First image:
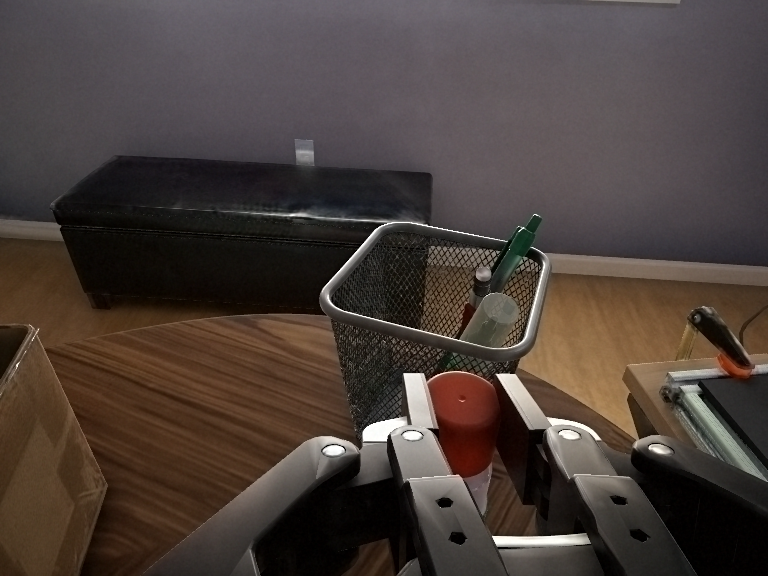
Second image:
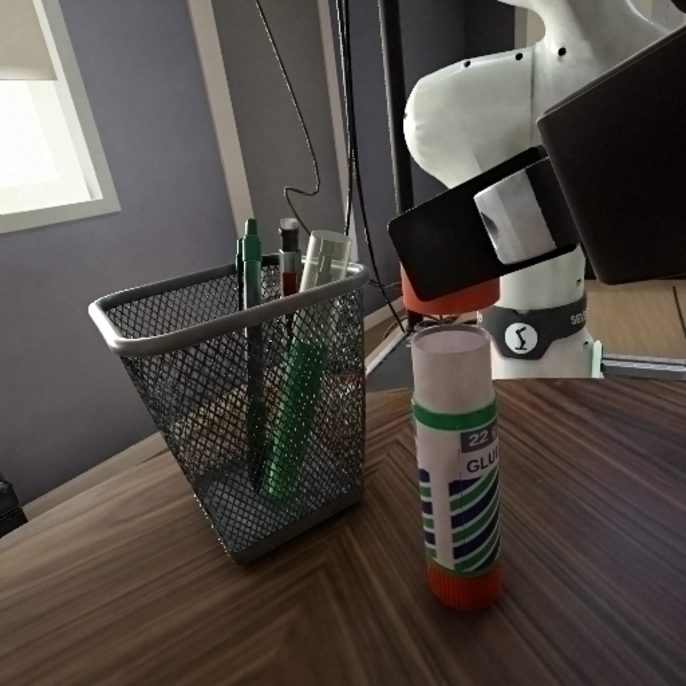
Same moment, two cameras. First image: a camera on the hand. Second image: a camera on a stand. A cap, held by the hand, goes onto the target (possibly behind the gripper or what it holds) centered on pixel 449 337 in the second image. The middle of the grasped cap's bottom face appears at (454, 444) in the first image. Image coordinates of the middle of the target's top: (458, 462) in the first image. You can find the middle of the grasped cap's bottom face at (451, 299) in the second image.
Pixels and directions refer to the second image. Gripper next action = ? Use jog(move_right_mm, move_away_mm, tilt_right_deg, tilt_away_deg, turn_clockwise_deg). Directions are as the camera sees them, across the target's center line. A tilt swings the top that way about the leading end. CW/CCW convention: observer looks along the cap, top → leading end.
jog(-1.0, 4.1, 0, 0, 0)
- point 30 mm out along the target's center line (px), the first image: (469, 402)
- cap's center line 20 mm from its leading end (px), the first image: (461, 401)
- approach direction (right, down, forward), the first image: [-0.04, 0.82, 0.57]
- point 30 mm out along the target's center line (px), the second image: (443, 236)
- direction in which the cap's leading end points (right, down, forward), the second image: [0.14, 0.92, 0.36]
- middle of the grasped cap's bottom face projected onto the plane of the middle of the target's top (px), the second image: (453, 342)
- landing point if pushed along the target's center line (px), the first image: (449, 469)
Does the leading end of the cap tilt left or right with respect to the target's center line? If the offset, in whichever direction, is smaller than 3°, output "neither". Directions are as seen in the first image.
neither
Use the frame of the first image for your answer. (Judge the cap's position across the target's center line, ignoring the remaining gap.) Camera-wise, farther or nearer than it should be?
Nearer
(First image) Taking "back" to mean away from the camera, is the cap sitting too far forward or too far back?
too far forward
